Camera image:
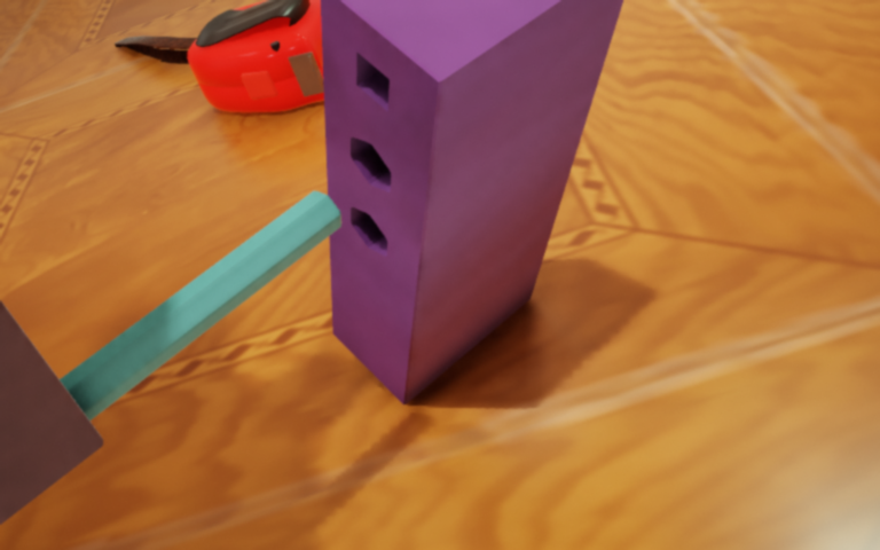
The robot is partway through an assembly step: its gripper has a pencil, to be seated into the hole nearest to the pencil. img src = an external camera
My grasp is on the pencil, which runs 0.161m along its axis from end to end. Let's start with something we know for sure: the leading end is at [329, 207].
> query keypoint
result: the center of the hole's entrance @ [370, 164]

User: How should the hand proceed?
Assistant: Shift the pencil 2.2 mm up in the image. Then guide it straight in.
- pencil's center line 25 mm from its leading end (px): [229, 283]
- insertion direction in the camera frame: [0.72, -0.56, 0.41]
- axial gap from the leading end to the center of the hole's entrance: 12.5 mm
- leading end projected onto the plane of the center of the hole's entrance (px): [376, 174]
